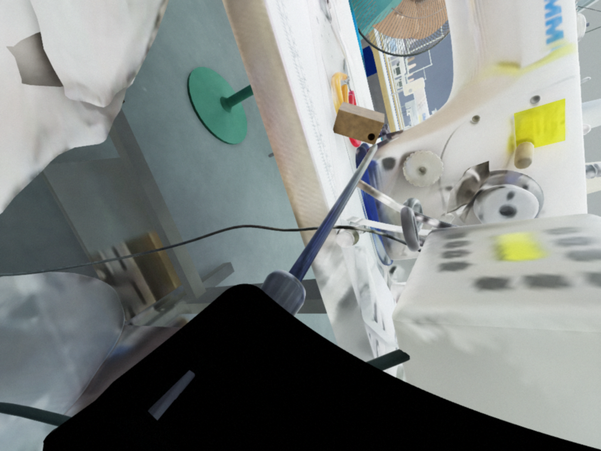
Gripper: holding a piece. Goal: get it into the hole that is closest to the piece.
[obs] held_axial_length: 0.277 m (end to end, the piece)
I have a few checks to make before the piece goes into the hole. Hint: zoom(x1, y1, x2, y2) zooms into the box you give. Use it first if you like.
zoom(340, 90, 440, 190)
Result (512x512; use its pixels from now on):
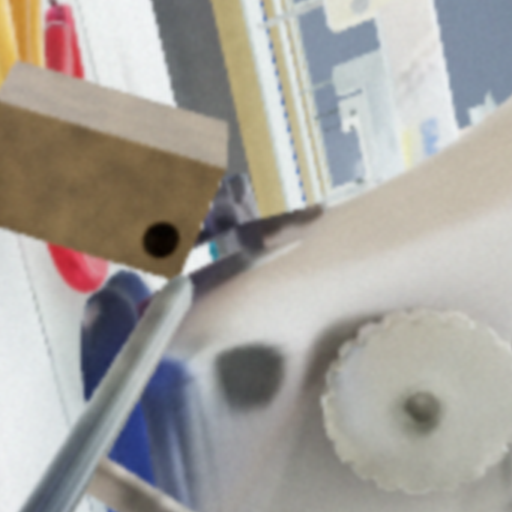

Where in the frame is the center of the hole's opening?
(160, 240)

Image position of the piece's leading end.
(185, 278)

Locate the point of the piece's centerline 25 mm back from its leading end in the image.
(159, 319)

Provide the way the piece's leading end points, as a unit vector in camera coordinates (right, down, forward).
[0.42, -0.54, 0.73]

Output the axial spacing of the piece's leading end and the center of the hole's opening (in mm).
24.1

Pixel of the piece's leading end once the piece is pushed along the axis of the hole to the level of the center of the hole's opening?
(189, 235)

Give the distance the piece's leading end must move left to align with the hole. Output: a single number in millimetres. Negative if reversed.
5.6

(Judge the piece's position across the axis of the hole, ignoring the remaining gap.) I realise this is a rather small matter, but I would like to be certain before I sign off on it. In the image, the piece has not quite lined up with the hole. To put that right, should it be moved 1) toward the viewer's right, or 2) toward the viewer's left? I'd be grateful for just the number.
2

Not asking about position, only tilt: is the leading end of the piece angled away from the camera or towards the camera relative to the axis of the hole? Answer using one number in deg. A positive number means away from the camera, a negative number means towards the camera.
4

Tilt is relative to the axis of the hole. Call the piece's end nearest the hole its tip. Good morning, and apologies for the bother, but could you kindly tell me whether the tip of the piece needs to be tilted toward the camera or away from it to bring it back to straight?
Toward

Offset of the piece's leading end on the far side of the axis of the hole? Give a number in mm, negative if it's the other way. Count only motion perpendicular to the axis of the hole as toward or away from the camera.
-1.1

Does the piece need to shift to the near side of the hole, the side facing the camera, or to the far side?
far

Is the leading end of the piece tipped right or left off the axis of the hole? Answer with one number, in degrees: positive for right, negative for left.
9

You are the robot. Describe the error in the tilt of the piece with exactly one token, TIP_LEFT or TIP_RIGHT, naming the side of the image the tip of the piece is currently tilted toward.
TIP_RIGHT

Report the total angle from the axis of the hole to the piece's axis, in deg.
10
